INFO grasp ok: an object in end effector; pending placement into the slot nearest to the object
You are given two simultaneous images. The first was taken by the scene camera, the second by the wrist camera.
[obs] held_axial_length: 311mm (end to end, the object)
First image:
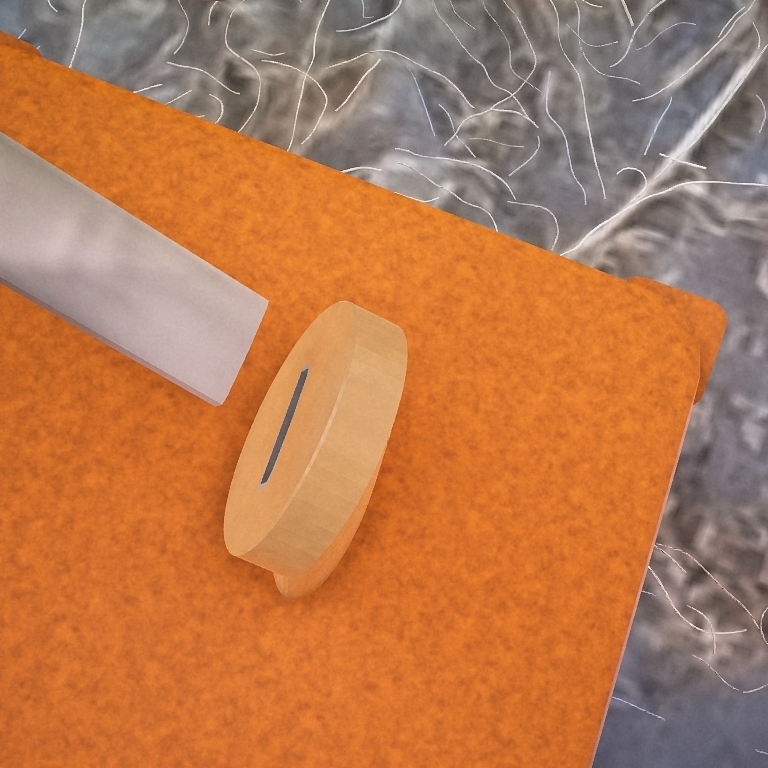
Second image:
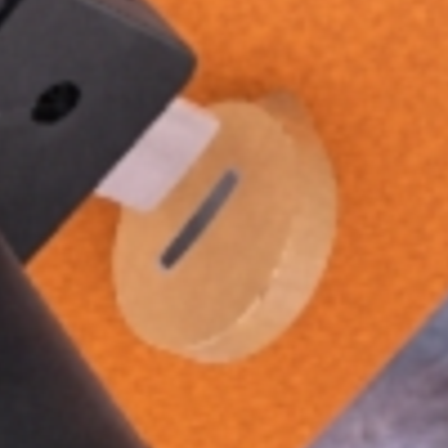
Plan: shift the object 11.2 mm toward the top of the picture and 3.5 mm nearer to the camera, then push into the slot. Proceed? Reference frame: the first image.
No. That move goes the wrong way. Tilt the object's rear end 6 degrees toward the bottom of the picture and 7 degrees further from the camera, pivoting on its leading end. Shift the object 11.2 mm toward the bottom of the picture and 3.5 mm nearer to the camera. Then guide it straight in.
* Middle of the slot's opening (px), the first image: (285, 425)
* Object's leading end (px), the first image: (244, 352)
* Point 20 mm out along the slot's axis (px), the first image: (209, 390)
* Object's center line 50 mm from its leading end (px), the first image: (58, 238)
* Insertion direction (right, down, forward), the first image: [0.86, 0.41, 0.30]
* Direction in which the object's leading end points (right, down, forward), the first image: [0.77, 0.49, 0.41]
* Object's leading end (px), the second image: (181, 165)
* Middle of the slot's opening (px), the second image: (199, 222)
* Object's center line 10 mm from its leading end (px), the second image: (154, 153)
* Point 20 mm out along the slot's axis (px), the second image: (137, 197)
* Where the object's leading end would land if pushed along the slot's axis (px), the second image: (227, 186)
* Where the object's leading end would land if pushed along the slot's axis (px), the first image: (302, 380)
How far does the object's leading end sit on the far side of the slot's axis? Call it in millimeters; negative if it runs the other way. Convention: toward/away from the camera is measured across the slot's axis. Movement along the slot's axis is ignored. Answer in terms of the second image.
-4.6
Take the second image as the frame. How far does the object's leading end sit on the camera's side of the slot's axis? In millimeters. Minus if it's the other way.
4.6
